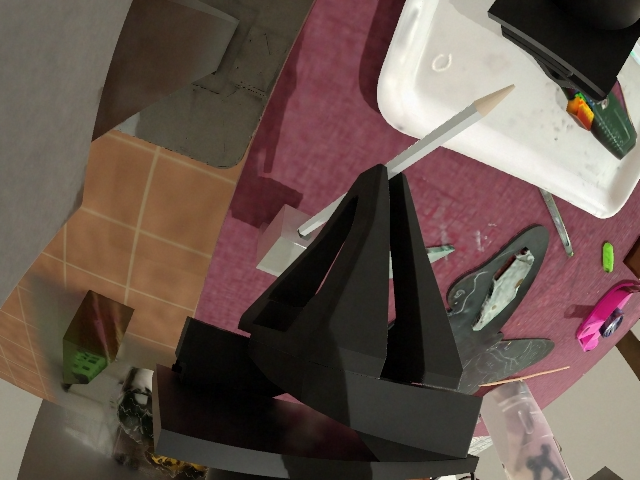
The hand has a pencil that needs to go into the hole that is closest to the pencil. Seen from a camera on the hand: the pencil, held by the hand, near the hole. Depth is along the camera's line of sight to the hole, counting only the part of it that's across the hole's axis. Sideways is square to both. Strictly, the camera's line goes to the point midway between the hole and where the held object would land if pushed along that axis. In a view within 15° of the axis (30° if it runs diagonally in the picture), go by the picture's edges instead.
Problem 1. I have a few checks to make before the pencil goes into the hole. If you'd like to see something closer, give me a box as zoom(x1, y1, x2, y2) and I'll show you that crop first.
zoom(260, 180, 360, 280)
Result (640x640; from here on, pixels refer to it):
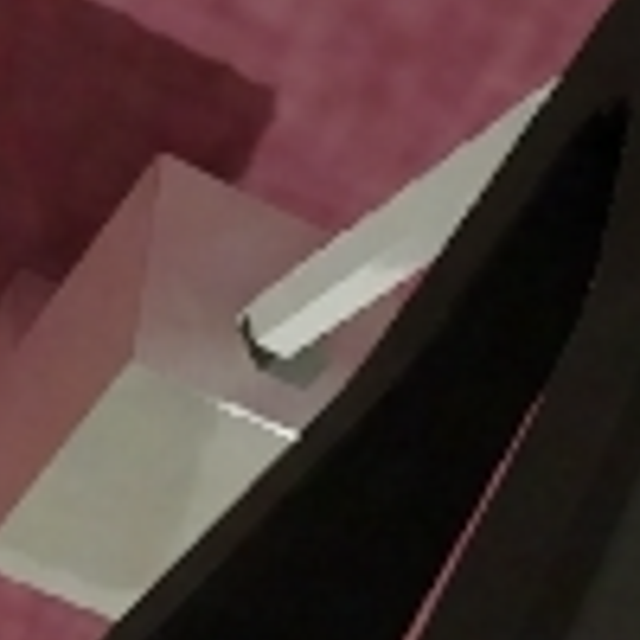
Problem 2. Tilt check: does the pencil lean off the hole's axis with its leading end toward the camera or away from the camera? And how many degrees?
away, 17°
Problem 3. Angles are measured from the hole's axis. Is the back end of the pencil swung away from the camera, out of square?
No
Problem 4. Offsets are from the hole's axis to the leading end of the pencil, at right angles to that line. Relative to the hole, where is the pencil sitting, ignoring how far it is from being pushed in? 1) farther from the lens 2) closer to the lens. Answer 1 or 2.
2
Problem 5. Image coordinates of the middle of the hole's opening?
[284, 342]
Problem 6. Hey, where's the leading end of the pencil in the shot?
[278, 322]
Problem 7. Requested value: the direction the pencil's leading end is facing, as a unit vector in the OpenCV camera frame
[-0.51, 0.31, 0.80]
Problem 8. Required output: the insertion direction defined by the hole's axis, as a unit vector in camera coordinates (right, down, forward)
[-0.54, 0.58, 0.61]
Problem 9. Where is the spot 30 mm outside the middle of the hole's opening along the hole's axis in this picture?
[471, 127]
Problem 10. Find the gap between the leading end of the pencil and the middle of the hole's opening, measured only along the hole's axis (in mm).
8 mm
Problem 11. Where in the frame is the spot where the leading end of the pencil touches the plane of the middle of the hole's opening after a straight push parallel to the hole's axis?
[233, 375]
